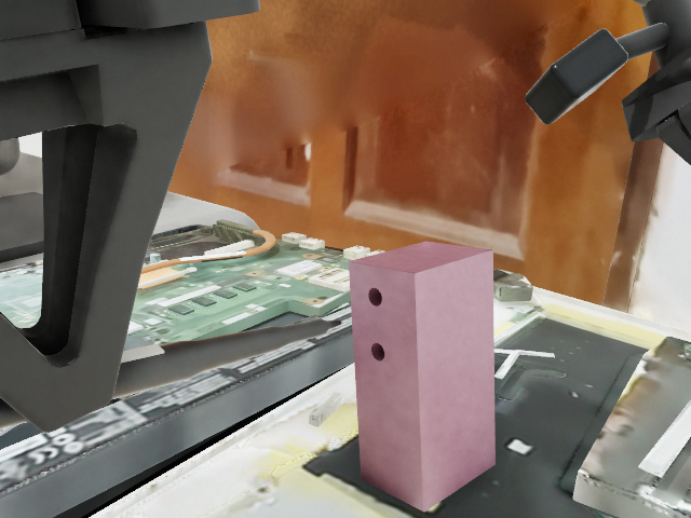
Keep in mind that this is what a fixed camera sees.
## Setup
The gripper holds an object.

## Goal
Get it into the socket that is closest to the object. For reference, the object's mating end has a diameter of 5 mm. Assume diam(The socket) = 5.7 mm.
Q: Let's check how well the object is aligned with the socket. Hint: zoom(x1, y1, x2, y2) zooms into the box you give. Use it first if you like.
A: zoom(240, 250, 400, 410)
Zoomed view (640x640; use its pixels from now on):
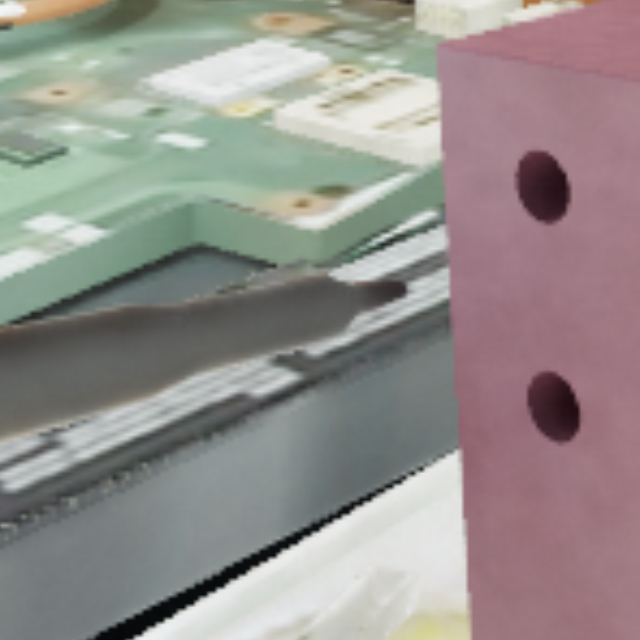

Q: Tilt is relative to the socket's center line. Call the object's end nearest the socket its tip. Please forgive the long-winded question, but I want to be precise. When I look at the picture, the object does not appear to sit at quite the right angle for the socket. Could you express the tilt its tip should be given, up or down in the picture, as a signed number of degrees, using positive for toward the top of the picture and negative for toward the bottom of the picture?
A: +4°

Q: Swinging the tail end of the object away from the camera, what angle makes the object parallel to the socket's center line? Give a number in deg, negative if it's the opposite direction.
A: 2

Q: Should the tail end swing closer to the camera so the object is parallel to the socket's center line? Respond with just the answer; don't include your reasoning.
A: no

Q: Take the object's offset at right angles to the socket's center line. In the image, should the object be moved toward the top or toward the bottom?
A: Top

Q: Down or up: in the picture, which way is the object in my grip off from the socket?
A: down
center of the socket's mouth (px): (542, 187)
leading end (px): (400, 289)
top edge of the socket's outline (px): (530, 150)
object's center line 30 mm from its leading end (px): (54, 372)
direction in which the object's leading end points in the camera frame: [0.73, -0.11, 0.67]
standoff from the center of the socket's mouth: 0.0152 m
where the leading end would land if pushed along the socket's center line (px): (548, 238)
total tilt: 4°
